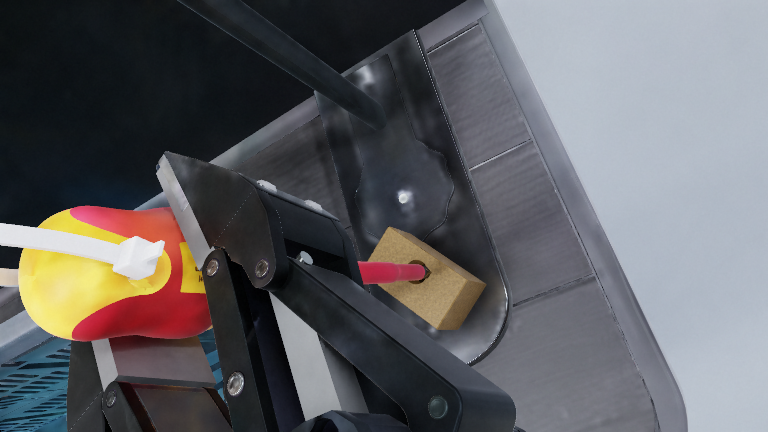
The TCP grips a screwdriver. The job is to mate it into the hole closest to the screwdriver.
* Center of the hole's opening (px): (416, 272)
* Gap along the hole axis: 0.5 mm
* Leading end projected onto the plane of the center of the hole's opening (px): (430, 272)
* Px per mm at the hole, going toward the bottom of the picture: 2.0
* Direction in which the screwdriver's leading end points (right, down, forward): [0.44, 0.08, 0.89]

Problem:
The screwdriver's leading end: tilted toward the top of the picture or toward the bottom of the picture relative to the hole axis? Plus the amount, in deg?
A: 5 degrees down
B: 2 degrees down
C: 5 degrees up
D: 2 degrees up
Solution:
C
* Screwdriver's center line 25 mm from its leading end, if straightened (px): (410, 267)
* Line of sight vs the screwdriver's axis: 22 degrees
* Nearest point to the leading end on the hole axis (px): (415, 271)
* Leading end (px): (430, 272)

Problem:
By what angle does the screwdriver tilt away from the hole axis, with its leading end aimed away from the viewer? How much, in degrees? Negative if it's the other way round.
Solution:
+1

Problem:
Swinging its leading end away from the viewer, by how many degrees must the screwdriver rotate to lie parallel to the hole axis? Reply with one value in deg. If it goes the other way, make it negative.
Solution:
-1

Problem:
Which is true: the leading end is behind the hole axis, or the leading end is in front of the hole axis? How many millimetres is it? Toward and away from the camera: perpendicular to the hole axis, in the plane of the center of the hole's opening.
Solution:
8.1 mm in front
